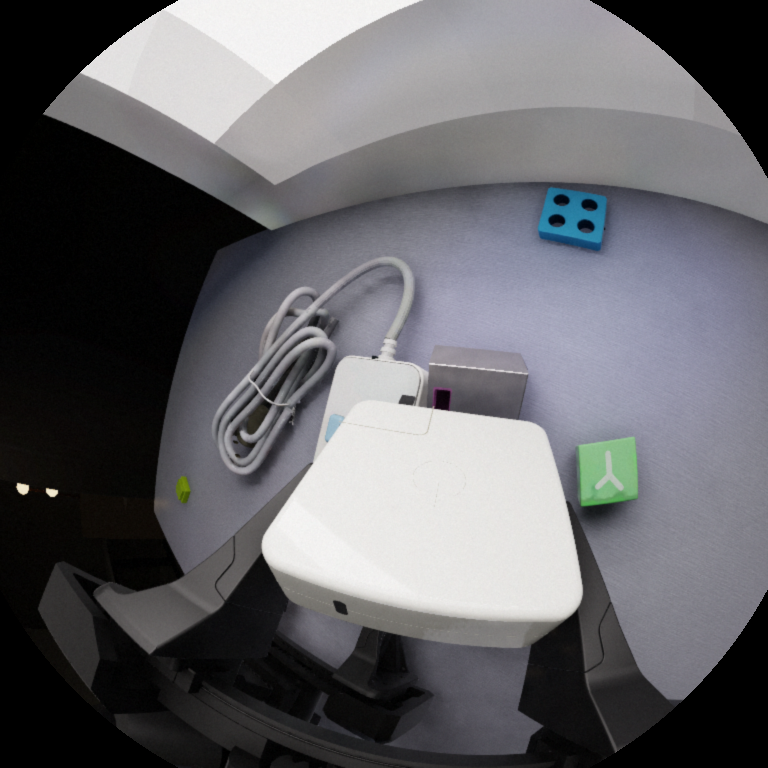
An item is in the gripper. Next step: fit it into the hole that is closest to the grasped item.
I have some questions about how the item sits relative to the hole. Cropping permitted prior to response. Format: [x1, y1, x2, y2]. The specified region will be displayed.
[310, 350, 450, 490]
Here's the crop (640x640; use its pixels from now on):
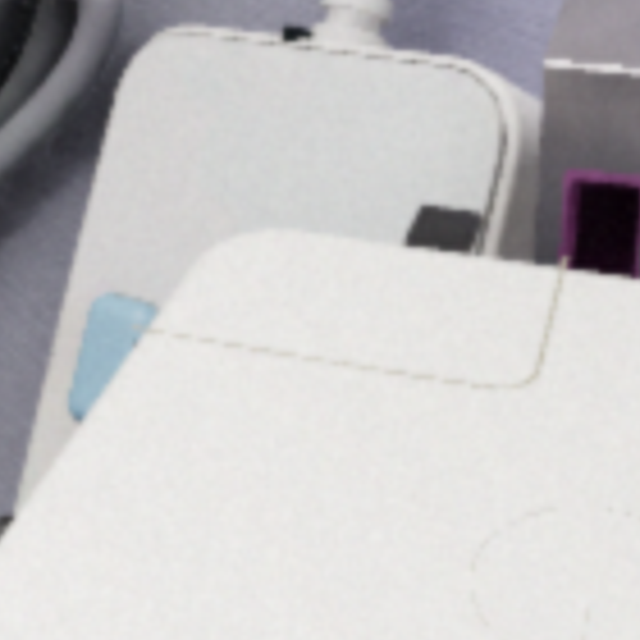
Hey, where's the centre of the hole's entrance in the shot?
(600, 249)
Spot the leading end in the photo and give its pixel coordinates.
(448, 269)
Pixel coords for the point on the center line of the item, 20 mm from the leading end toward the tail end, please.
(402, 385)
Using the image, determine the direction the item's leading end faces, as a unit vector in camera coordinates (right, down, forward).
[0.26, -0.43, 0.87]
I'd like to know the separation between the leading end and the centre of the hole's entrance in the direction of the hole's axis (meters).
0.0064
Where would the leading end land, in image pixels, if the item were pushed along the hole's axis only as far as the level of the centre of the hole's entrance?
(460, 237)
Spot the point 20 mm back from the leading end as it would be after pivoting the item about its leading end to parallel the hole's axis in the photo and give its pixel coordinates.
(402, 389)
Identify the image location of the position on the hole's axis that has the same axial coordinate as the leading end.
(593, 283)
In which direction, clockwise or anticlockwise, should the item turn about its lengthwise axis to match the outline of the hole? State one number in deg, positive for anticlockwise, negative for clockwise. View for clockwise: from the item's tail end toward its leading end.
2
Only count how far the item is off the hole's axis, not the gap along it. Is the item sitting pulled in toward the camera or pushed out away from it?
Pushed out away from the camera, 3.1 mm.
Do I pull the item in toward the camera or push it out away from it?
Pull it in toward the camera, 3.1 mm.
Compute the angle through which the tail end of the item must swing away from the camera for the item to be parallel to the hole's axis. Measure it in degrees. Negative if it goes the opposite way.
1
